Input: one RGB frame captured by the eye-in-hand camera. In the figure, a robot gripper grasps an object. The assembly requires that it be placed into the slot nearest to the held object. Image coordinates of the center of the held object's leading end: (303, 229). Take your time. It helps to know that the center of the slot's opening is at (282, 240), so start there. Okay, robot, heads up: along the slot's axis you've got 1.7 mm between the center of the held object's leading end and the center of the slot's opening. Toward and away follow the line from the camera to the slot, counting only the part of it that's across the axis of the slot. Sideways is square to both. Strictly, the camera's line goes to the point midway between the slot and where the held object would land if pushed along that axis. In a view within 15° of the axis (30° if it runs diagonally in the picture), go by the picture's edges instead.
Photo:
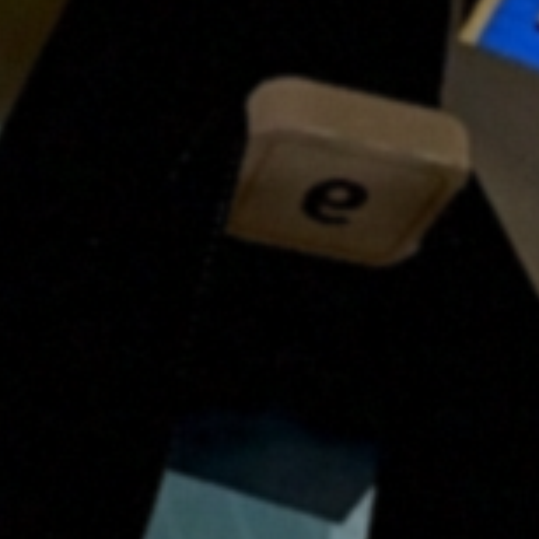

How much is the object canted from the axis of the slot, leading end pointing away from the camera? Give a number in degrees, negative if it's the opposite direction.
+8
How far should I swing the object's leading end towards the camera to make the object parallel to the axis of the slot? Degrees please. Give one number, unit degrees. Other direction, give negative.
+8
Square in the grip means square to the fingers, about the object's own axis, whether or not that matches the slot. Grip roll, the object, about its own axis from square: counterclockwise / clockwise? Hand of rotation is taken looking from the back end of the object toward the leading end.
Counterclockwise
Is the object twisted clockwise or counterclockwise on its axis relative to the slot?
Counterclockwise
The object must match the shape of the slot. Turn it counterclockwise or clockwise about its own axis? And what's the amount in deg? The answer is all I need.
Clockwise, 8°
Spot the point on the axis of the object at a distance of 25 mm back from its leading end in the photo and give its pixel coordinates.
(364, 131)
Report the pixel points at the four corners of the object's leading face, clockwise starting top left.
(220, 188), (387, 224), (386, 271), (215, 235)
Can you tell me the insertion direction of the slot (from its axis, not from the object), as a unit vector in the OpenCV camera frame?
[-0.29, 0.65, 0.70]
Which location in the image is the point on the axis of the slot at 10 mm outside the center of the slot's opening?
(305, 196)
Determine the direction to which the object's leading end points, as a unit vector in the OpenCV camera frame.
[-0.28, 0.54, 0.79]
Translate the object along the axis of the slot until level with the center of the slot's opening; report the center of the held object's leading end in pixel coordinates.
(300, 237)
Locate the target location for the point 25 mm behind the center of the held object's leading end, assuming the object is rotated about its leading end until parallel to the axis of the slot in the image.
(366, 110)
